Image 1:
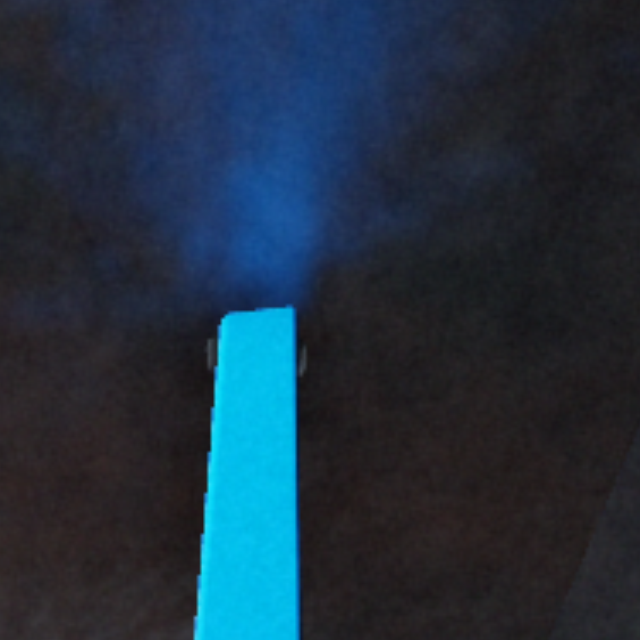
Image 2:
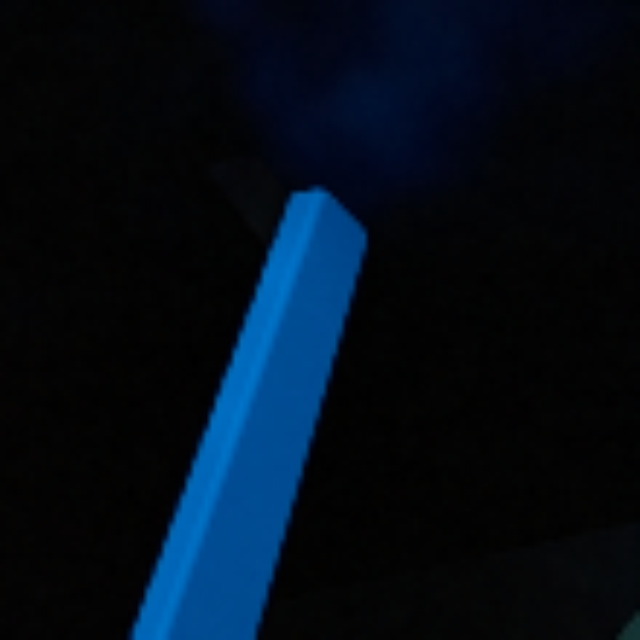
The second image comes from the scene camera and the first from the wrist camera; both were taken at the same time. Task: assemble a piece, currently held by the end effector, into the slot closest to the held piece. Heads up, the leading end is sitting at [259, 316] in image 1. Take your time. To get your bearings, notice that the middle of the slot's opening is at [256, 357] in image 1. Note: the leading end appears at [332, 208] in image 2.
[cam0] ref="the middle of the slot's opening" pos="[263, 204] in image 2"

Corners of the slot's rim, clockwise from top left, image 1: [206, 336], [306, 339], [304, 377], [208, 375]
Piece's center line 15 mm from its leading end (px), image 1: [253, 489]
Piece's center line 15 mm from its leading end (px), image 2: [271, 400]
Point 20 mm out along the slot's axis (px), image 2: [200, 450]
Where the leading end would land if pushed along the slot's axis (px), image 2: [337, 189]
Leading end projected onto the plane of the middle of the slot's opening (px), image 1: [260, 300]

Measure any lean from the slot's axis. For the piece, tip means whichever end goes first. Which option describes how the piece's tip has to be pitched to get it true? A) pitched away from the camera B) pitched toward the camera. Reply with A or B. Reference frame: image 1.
A

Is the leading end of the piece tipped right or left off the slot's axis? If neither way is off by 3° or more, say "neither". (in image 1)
neither

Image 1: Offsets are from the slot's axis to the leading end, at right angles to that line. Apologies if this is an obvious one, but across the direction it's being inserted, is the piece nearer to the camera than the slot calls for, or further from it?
nearer

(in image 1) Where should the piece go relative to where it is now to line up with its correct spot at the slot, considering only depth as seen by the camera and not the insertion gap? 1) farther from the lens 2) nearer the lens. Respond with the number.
1

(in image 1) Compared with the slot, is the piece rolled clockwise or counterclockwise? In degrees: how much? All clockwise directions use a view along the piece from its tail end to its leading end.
3° clockwise

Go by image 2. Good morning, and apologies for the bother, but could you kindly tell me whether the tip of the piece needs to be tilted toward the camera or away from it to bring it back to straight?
Away

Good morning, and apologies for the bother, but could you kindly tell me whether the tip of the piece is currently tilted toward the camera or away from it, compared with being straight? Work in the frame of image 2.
Toward
